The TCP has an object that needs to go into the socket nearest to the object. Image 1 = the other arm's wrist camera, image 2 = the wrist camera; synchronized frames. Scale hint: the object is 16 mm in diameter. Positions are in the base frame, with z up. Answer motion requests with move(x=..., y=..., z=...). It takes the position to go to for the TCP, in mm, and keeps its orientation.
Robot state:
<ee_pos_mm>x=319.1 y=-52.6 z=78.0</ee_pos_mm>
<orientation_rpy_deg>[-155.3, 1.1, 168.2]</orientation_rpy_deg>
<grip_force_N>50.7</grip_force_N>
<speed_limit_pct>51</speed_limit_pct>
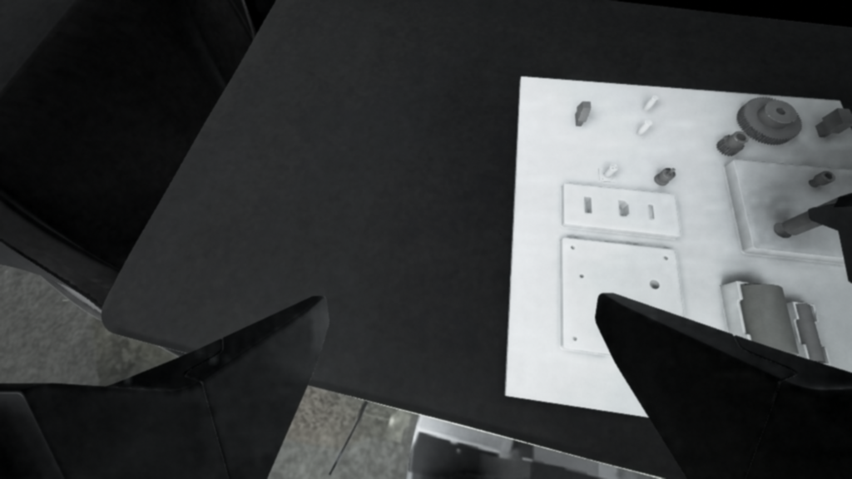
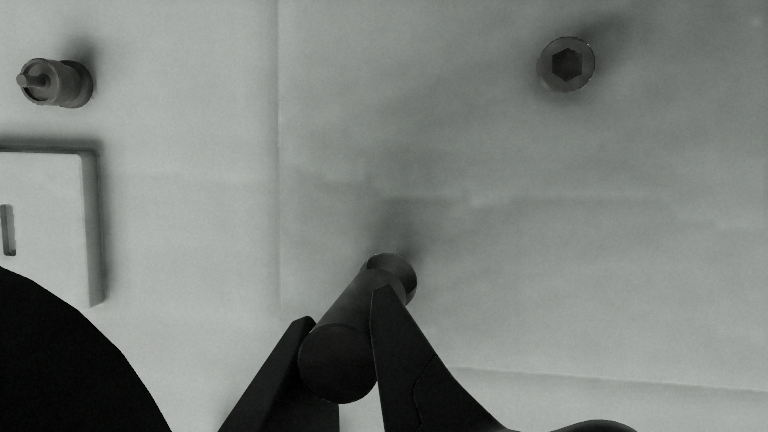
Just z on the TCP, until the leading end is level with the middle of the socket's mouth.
move(x=319.1, y=-52.6, z=68.8)
